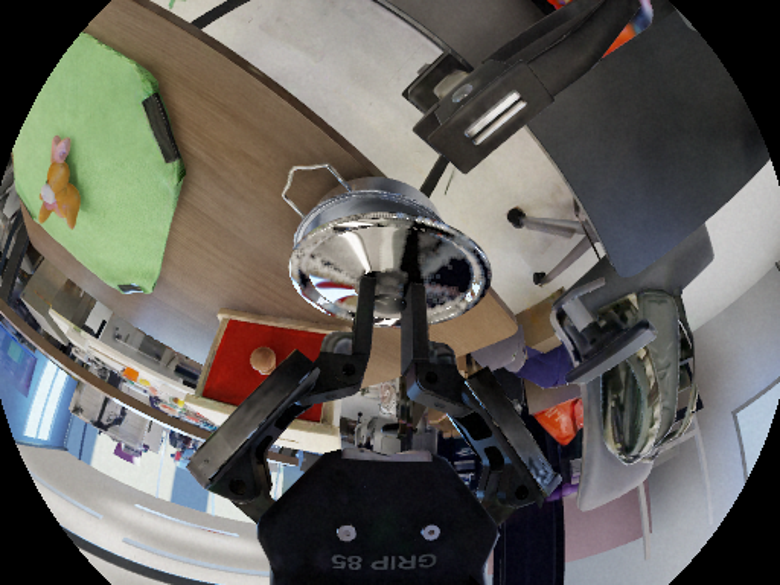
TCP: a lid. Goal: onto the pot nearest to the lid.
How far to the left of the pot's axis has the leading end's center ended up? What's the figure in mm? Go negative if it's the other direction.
-9.5
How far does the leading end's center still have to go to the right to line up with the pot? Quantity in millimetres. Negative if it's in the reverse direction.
-9.5
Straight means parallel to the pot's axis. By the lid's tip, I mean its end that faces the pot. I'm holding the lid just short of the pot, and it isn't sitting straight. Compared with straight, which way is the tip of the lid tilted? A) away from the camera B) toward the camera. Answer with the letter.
B
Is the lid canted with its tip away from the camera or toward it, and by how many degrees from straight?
Tip toward the camera, 10°
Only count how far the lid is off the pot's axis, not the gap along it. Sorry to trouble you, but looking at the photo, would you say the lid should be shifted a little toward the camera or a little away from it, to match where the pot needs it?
away
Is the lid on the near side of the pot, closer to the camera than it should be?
Yes
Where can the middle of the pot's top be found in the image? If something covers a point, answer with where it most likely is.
(373, 264)
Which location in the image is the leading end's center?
(389, 282)
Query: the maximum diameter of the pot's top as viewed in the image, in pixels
165 px
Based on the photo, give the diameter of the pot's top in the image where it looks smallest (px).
121 px
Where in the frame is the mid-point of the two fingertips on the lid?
(388, 294)
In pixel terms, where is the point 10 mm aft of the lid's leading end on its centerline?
(388, 300)
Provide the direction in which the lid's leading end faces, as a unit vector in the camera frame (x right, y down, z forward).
[0.05, -0.87, 0.50]
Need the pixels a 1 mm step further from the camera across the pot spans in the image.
1.2
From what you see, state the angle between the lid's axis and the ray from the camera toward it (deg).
58°
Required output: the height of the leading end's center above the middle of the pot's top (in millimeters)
26.8 mm
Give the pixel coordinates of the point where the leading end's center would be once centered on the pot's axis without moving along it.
(369, 299)
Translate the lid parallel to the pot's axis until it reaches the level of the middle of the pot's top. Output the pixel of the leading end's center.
(391, 247)
